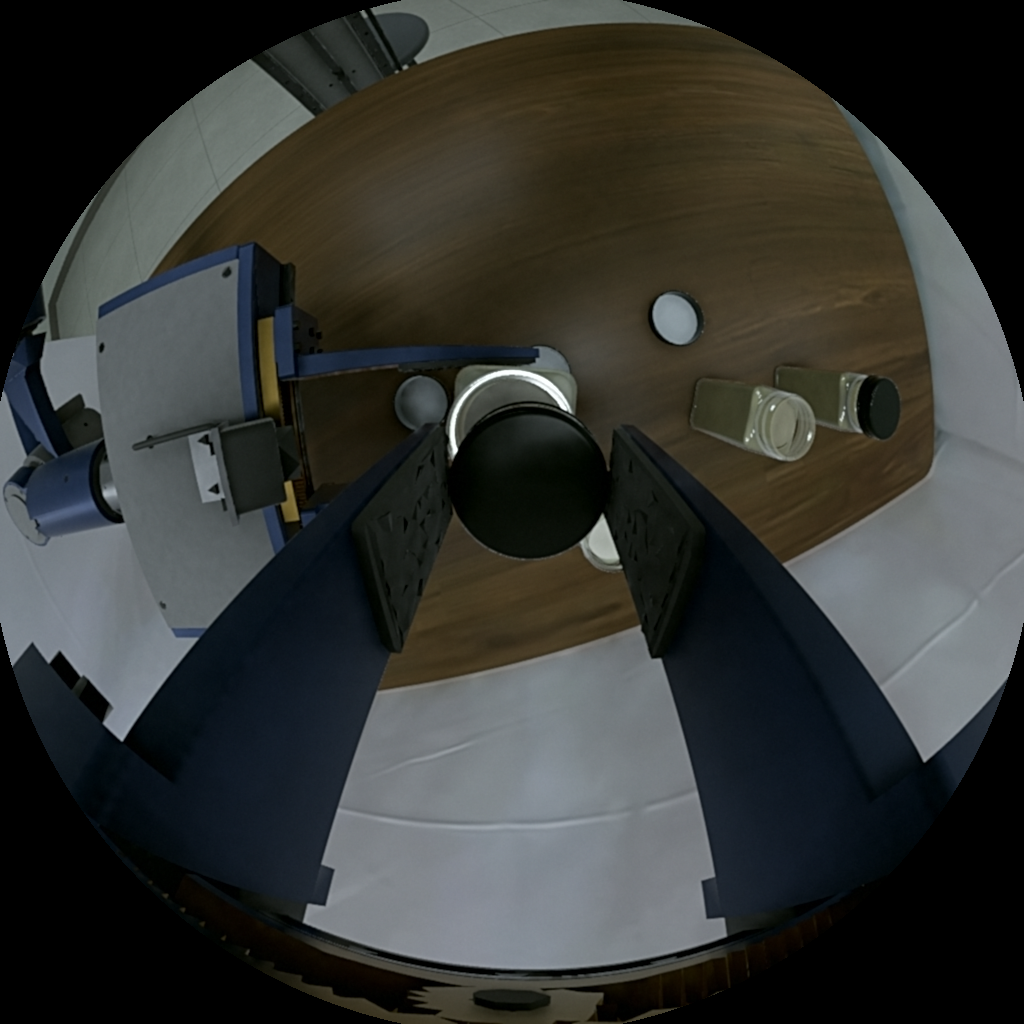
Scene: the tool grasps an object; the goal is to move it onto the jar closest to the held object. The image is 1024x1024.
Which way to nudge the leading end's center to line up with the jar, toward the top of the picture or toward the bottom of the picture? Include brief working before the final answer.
Leading end at (529, 475), jar at (510, 436)
Gap along the axis ≈ 2.9 mm
Pushed straight on, it lands at (529, 473)
Its miss has a component of 36.0 px toward the bottom of the picture
Scale that way ≈ 3.47 px/mm
Offset = 36.0 / 3.47 = 10.4 mm
=> Up

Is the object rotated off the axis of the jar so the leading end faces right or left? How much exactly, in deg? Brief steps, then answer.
Leading end at (529, 475)
10 mm back along its center line: (528, 485)
If it were straight, that would be at (529, 486)
The difference has a component of 0.3 px left
At about 4.0 px/mm, that's 0.3 / 4.0 = 0.1 mm
Its rear end leans asin(0.1 / 10) = 1° that way, so its leading end points right
=> 1° right
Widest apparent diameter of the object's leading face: 147 px
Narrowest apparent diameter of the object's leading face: 142 px
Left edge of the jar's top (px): (446, 437)
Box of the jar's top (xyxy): [447, 372, 574, 497]
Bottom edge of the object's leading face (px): (528, 543)
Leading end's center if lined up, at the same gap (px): (509, 438)
